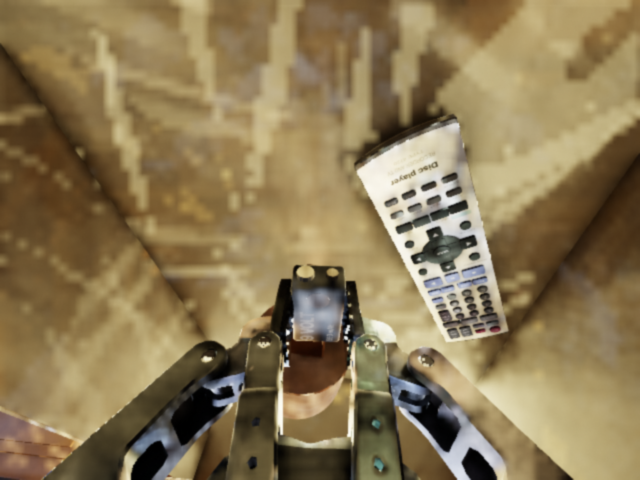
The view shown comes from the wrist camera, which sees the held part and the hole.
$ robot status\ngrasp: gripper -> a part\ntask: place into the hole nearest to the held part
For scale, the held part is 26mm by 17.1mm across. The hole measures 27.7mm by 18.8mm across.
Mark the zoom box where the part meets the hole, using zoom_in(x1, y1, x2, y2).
zoom_in(250, 250, 400, 400)
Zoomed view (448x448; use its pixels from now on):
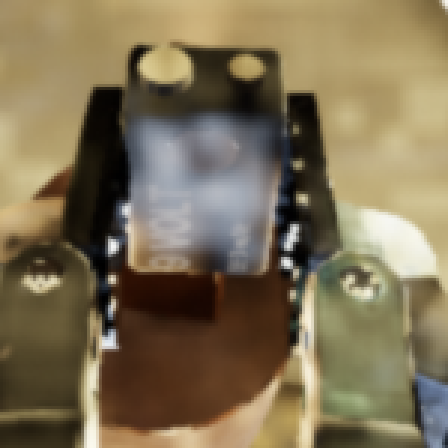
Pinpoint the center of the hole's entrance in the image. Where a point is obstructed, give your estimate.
(156, 266)
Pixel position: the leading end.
(198, 236)
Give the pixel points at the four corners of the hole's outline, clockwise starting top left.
(98, 215), (228, 235), (220, 323), (77, 301)
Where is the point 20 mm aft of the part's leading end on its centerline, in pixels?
(201, 173)
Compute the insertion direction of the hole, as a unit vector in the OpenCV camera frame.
[-0.11, 0.75, 0.65]
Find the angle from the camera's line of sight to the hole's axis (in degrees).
28
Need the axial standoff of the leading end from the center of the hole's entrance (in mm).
8.5
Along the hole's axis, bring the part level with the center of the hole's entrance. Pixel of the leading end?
(194, 258)
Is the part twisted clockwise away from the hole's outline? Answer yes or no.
No
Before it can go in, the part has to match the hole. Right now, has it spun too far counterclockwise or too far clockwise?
counterclockwise
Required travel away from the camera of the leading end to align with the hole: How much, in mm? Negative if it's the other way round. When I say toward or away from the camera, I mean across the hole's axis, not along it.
-3.2
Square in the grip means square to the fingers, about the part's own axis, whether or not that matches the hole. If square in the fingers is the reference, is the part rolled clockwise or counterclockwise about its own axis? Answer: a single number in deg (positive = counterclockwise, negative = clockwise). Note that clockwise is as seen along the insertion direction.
0
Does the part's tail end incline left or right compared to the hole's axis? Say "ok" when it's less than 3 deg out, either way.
left
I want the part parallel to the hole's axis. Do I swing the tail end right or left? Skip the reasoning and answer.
right
